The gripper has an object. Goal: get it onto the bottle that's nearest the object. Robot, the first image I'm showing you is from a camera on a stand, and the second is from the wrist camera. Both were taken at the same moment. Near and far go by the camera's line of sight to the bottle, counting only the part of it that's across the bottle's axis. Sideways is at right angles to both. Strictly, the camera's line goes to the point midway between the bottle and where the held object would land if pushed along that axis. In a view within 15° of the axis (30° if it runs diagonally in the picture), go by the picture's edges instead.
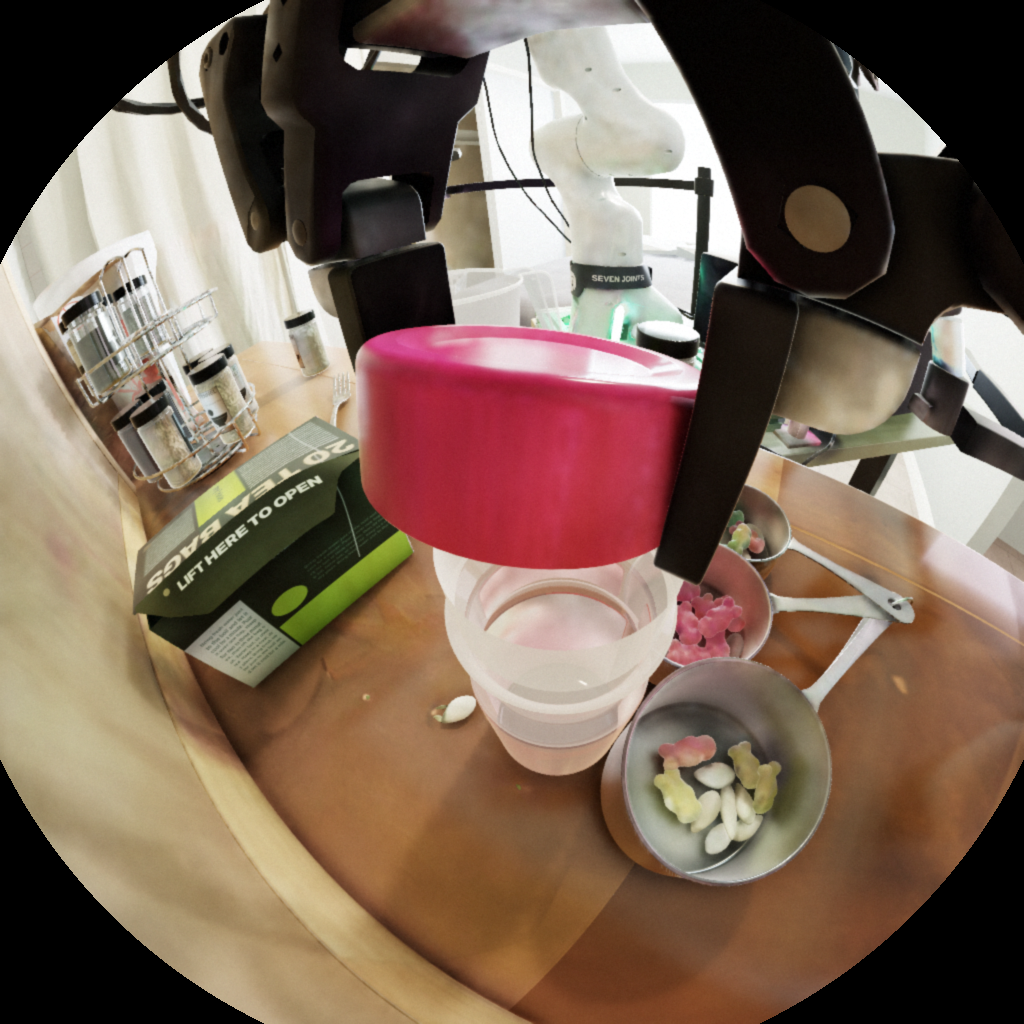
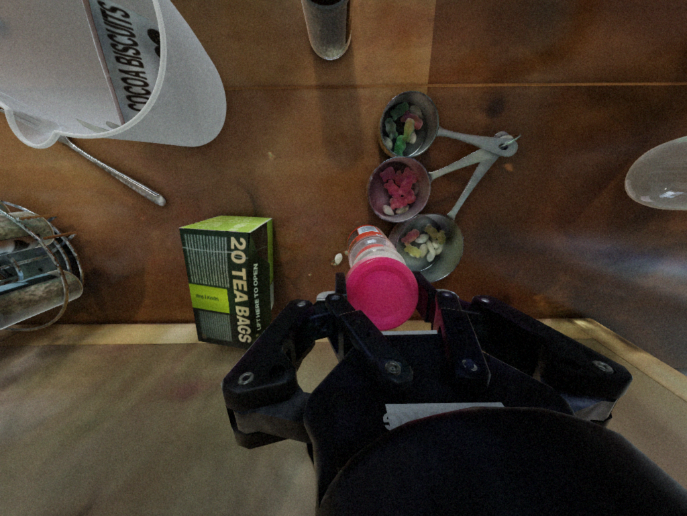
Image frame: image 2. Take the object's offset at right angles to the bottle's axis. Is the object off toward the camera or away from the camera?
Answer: toward the camera

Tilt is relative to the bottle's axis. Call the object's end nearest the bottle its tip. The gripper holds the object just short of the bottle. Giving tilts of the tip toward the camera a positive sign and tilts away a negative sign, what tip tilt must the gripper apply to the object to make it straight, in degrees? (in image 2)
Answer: +15°

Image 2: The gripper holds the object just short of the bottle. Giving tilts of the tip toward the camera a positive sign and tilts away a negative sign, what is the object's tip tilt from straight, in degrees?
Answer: -15°

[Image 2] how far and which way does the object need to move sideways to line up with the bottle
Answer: 6.2 mm right

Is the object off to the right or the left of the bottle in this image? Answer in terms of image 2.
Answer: The left

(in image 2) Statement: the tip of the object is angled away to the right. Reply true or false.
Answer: false

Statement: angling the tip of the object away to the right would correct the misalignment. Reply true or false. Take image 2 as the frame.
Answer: true

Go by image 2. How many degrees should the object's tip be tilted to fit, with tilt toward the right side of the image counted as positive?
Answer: 7°
